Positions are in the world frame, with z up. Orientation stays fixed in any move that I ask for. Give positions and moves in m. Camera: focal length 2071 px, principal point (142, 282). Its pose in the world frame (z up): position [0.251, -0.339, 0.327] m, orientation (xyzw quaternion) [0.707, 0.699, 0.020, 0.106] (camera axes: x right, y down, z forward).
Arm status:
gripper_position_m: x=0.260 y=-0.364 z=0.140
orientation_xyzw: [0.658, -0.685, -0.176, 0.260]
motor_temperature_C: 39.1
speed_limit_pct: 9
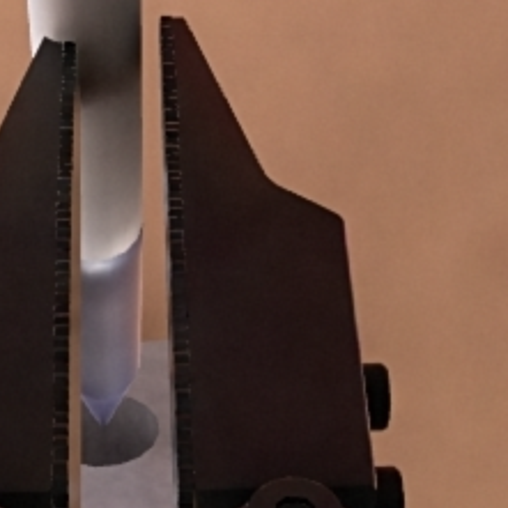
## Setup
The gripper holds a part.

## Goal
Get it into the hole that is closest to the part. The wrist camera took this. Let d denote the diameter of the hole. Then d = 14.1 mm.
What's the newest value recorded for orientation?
[0.658, -0.685, -0.176, 0.260]
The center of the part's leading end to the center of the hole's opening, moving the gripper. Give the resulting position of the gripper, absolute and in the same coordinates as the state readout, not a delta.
x=0.261 y=-0.364 z=0.139
